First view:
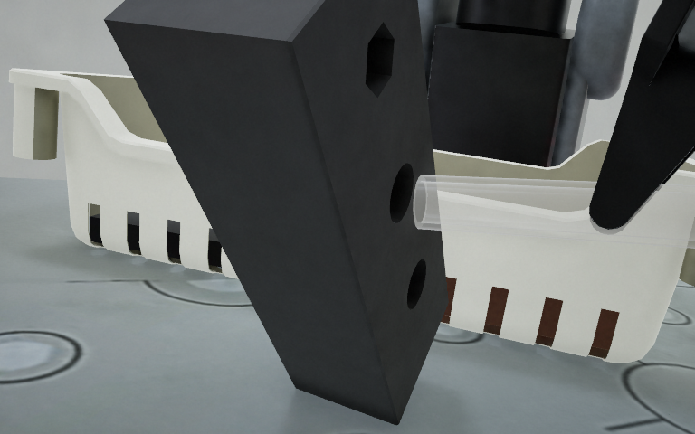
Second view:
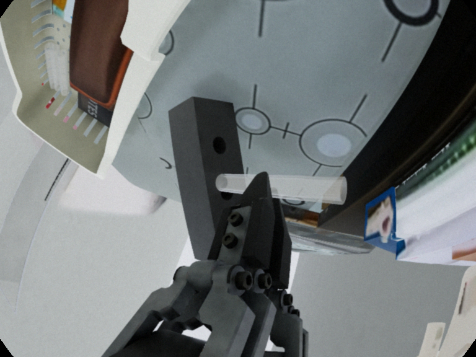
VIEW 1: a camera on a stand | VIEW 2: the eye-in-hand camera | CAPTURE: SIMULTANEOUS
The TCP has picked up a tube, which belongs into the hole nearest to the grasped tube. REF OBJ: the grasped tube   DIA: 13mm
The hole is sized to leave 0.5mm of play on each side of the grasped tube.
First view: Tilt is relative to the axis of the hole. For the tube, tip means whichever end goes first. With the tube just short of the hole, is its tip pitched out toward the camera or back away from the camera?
Out toward the camera
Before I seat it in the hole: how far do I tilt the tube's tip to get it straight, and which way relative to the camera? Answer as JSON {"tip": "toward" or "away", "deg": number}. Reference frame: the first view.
{"tip": "away", "deg": 2}
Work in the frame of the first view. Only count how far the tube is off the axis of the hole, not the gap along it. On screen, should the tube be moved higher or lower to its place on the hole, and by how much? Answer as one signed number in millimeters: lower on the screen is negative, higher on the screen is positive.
+1 mm
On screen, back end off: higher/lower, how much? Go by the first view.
Higher, 9°
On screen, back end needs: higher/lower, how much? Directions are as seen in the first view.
Lower, 9°
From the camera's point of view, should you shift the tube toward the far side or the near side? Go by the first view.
The near side
